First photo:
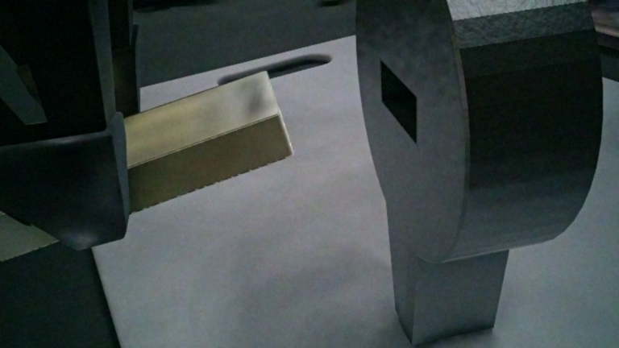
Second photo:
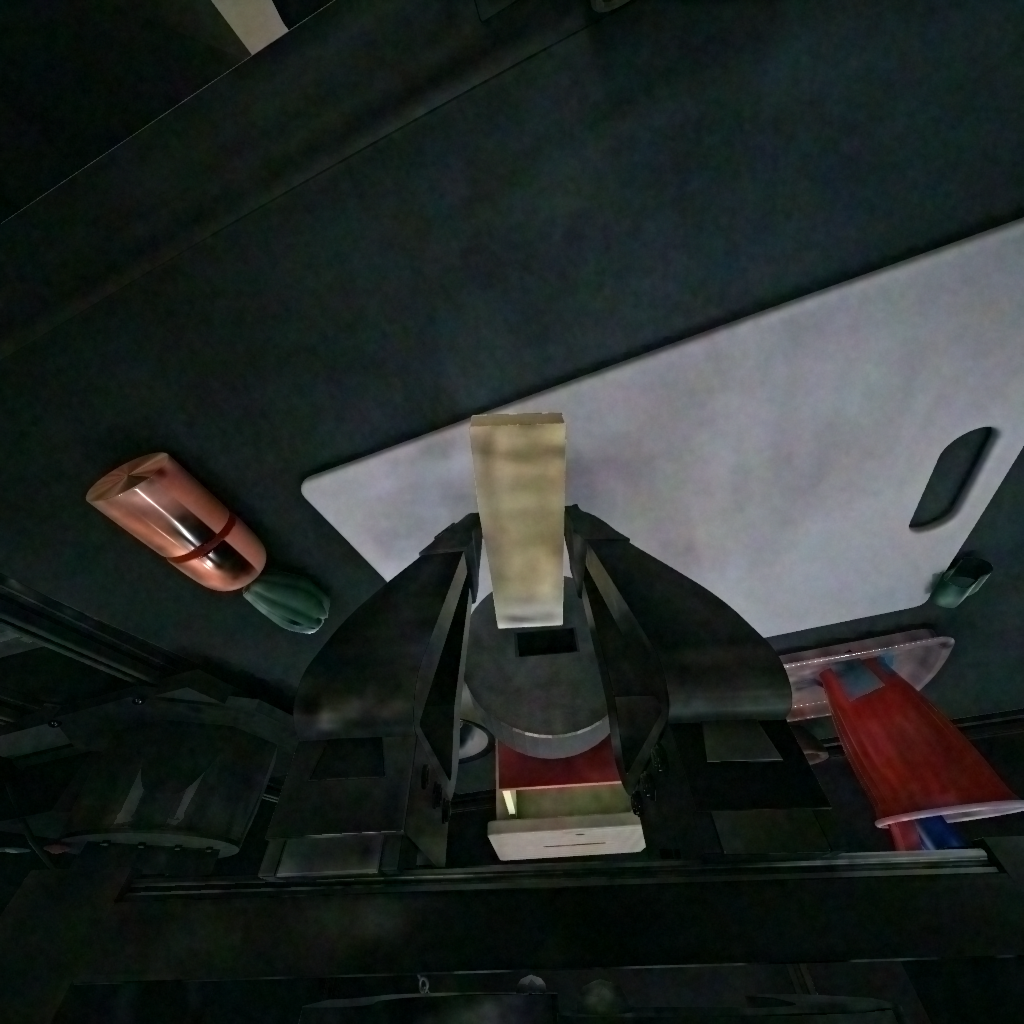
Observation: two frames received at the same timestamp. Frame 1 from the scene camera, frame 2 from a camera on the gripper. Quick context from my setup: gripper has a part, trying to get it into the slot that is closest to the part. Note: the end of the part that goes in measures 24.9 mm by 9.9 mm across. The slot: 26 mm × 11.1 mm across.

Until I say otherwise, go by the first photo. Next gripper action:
Tilt the part's back end 10 degrees up in the image and 5 degrees toward the camera, pivoting on its leading end. Shift the part 1.9 mm down in the image and 8.0 mm away from the camera. Then guide it straight in.
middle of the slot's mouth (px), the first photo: (397, 99)
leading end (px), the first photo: (279, 109)
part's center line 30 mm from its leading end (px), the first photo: (146, 155)
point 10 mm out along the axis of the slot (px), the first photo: (355, 106)
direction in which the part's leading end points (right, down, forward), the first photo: [0.94, -0.33, 0.00]
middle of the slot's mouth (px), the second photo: (546, 641)
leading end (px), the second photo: (529, 617)
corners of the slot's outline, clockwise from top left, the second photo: (516, 633), (573, 628), (577, 651), (517, 656)
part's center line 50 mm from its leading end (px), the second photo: (523, 505)
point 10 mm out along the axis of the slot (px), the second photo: (546, 629)
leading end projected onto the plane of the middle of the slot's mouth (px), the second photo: (532, 653)
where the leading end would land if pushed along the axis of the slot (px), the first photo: (406, 89)

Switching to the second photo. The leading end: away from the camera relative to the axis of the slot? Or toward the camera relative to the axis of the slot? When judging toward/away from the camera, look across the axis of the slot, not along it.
toward
